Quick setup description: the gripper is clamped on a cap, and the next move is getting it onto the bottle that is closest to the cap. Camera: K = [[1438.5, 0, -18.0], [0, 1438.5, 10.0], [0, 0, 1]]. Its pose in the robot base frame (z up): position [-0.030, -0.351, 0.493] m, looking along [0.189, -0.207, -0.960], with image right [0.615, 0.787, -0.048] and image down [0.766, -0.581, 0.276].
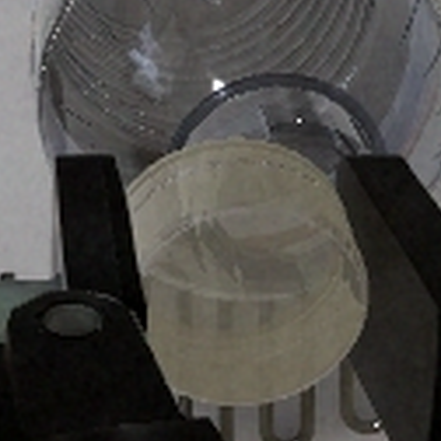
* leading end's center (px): (226, 242)
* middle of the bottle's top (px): (289, 215)
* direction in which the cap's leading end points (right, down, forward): [0.00, -0.41, 0.91]
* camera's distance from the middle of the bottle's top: 17.8 cm
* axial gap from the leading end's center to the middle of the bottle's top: 7.5 mm
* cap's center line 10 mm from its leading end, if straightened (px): (237, 282)
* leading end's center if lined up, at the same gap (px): (299, 242)
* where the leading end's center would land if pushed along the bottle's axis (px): (219, 215)
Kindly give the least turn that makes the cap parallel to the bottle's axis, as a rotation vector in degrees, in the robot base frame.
[-3, -8, 0]
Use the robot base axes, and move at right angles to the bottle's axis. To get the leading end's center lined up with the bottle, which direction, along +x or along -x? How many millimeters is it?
+x, 4.9 mm
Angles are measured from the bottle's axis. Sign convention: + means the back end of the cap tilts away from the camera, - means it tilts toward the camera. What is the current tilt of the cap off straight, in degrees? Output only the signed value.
+9
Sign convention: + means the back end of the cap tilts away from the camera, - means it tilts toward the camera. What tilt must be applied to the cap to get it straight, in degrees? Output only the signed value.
-9
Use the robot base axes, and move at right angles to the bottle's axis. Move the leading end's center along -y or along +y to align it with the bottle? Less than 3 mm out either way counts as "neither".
+y
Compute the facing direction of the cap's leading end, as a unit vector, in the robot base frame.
[-0.14, 0.05, -0.99]
